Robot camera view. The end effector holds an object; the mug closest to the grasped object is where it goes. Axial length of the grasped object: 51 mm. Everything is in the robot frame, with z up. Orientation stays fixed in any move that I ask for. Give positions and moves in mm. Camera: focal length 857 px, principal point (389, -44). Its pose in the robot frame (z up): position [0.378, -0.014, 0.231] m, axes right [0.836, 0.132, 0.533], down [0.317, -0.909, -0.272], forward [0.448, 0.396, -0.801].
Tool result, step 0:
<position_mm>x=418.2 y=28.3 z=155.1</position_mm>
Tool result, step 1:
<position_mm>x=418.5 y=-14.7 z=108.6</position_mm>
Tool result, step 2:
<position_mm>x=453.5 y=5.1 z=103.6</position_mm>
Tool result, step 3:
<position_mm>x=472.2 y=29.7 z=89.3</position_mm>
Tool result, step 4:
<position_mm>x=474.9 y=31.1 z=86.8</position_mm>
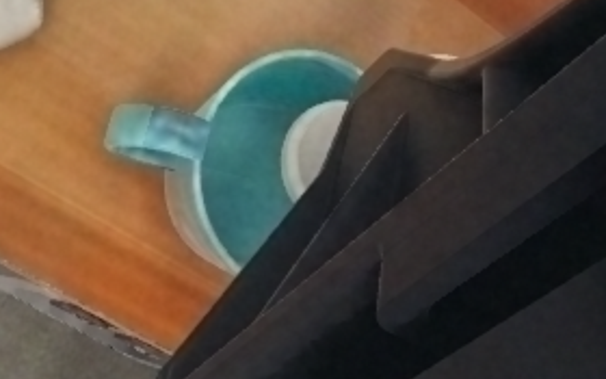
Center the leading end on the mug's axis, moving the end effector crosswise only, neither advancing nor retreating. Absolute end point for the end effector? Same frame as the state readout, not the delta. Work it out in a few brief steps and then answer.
Now at x=474.9 y=31.1 z=86.8
Move by x=-4.8 y=-1.8 z=0.0
x: 474.9 - 4.8 = 470.1
y: 31.1 - 1.8 = 29.3
z: 86.8 + 0.0 = 86.8
Answer: x=470.1 y=29.3 z=86.8

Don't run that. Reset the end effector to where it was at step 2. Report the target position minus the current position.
x=-21.4 y=-26.0 z=16.8

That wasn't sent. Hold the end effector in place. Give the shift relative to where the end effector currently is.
x=0.0 y=0.0 z=0.0
